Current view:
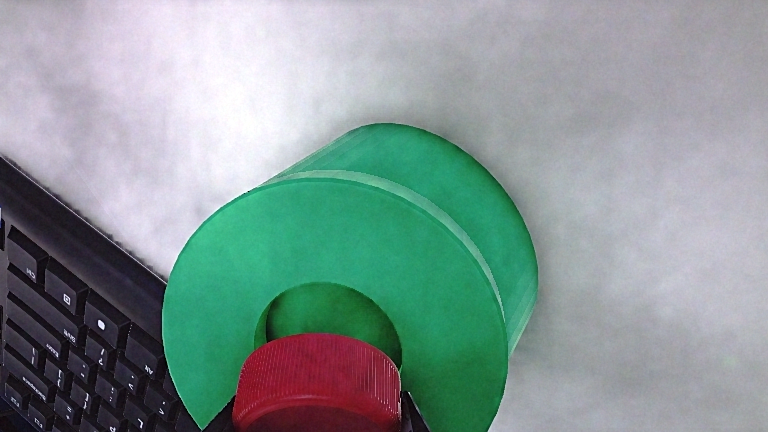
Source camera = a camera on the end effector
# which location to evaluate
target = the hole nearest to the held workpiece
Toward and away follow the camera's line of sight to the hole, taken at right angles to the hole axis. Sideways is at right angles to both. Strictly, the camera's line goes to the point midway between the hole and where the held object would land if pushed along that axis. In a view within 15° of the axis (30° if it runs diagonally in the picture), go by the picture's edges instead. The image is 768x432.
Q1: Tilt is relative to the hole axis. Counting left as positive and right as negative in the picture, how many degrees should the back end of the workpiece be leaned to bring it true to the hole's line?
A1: 19°
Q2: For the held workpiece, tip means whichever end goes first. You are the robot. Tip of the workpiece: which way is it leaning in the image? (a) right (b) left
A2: b
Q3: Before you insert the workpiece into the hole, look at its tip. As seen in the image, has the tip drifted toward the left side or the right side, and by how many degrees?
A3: The left side, 19 degrees
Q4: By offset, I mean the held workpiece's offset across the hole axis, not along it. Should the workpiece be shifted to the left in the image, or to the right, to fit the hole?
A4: It should be shifted to the left.
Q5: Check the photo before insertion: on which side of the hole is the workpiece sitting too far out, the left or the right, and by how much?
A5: The right, 2 mm
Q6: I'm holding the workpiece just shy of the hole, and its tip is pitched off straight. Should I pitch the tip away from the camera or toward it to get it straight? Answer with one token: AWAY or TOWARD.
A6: AWAY
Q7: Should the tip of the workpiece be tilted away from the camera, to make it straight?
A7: Yes
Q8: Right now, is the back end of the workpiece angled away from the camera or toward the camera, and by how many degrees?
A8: Away from the camera, 20 degrees
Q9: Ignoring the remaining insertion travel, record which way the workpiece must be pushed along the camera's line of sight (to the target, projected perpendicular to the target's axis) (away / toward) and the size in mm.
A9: Away, 2 mm
